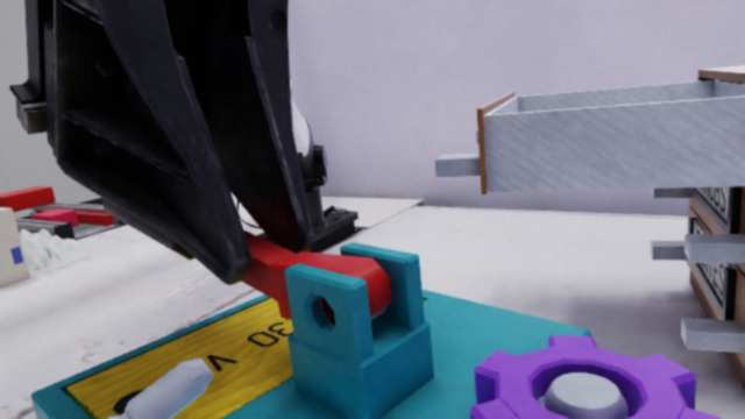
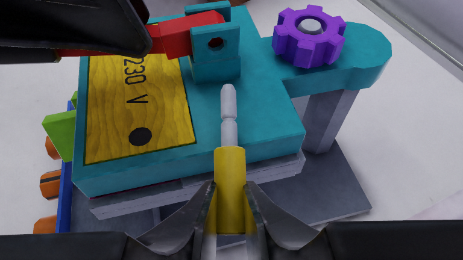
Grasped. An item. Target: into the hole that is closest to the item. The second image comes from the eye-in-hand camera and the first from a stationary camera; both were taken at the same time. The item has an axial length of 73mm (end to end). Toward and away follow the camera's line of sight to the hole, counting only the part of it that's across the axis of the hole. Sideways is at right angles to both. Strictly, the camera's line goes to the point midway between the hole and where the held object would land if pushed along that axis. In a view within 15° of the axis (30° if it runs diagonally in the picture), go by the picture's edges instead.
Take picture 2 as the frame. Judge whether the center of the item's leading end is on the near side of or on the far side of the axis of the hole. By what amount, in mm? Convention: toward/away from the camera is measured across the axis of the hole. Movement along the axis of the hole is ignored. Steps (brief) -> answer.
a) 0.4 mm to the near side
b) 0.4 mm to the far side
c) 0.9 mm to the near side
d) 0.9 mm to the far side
Picture 2: leading end at (228, 85), hole at (216, 45)
Picture 1: leading end at (207, 366), hole at (319, 315)
Let g be the gap along the axis, d the offset away from picture 2's camera, and s the offset to the right in picture 2
s ≈ -0.5 mm
In picture 2 it looks 20.5 mm out along the axis: 0.64 g + 0.77 d = 20.5
In picture 1 it looks -1.0 mm across the axis (down is positive): 0.95 d + 0.3 s = -1.0
Solving: g = 33.1 mm, d = -0.9 mm
So: c
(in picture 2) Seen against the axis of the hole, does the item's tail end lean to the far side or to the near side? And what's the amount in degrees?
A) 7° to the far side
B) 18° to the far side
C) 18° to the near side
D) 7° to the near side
B
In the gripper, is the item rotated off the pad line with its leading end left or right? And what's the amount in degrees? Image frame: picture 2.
0°
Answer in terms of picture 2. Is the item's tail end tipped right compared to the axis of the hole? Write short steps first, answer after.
Leading end at (228, 85)
50 mm back along its center line: (230, 183)
If it were straight, that would be at (254, 169)
The difference has a component of 28.3 px left
At about 2.22 px/mm, that's 28.3 / 2.22 = 12.7 mm
Its tail end leans asin(12.7 / 50) = 15° that way, so its leading end points right
So: No
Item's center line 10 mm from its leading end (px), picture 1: (168, 396)
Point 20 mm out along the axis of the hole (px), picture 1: (257, 346)
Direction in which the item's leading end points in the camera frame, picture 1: [0.73, -0.54, 0.41]
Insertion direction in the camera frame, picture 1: [0.69, -0.24, 0.68]
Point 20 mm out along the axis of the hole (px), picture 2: (224, 69)
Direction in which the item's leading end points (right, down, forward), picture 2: [-0.02, -0.97, 0.25]
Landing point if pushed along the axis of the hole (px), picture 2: (215, 44)
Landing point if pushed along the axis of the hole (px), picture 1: (317, 311)
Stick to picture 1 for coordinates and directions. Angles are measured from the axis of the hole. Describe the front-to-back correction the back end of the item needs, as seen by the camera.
Leaning toward the camera
